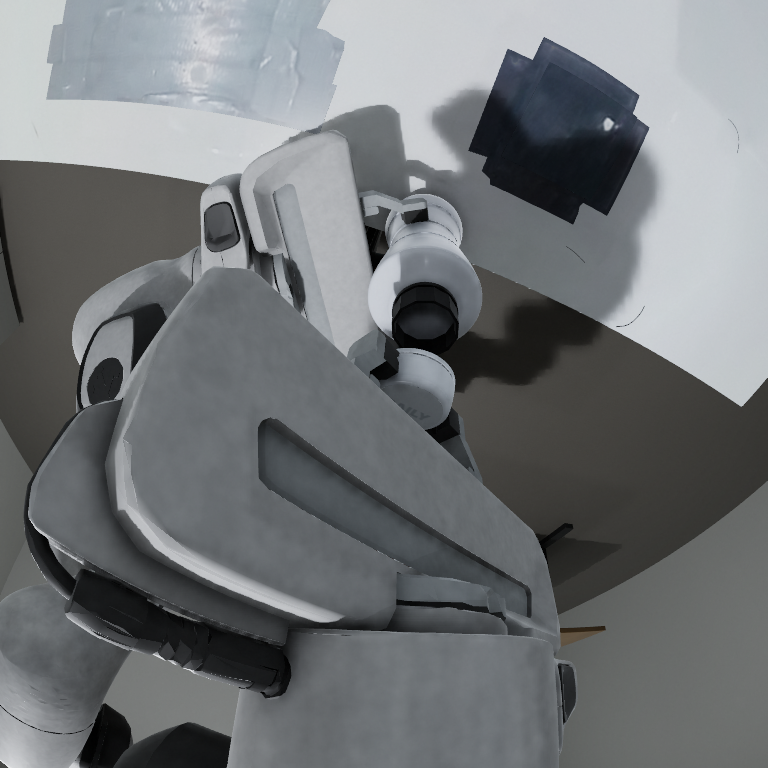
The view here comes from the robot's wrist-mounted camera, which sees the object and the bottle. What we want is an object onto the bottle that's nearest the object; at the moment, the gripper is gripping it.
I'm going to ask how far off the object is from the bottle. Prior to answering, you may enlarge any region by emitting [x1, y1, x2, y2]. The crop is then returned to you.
[320, 260, 490, 430]
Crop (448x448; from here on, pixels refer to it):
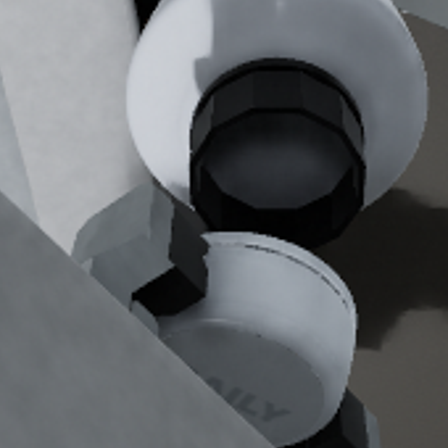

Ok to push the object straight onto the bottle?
Not yet. Tilt the object's rear end 8° right and 8° toward the camera, pivoting on its leading end. Shift the object 5 mm right and 14 mm toward the camera. Then push it straight on.
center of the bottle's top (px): (276, 185)
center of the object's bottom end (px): (247, 310)
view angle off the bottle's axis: 33°
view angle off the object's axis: 48°
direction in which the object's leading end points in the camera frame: [0.21, -0.74, 0.64]
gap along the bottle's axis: 21 mm
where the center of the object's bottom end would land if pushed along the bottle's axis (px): (249, 244)
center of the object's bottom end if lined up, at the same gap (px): (277, 248)
